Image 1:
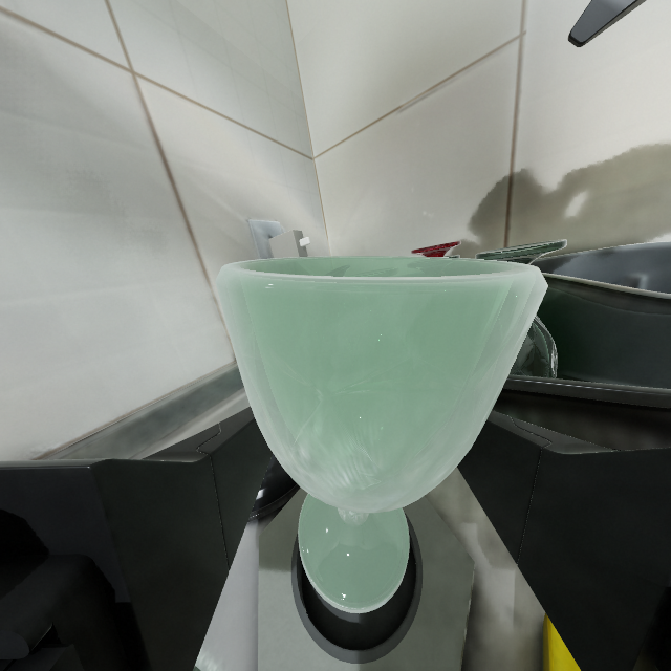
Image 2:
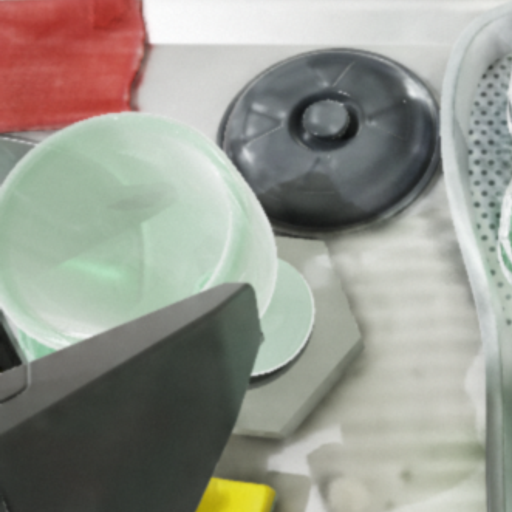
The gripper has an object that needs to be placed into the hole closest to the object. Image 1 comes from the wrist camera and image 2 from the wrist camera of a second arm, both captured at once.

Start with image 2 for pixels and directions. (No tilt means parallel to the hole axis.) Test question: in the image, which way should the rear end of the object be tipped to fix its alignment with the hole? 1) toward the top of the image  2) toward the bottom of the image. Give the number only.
1
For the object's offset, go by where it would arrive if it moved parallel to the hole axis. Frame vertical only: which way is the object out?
Toward the top
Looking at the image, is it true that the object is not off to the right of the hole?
No
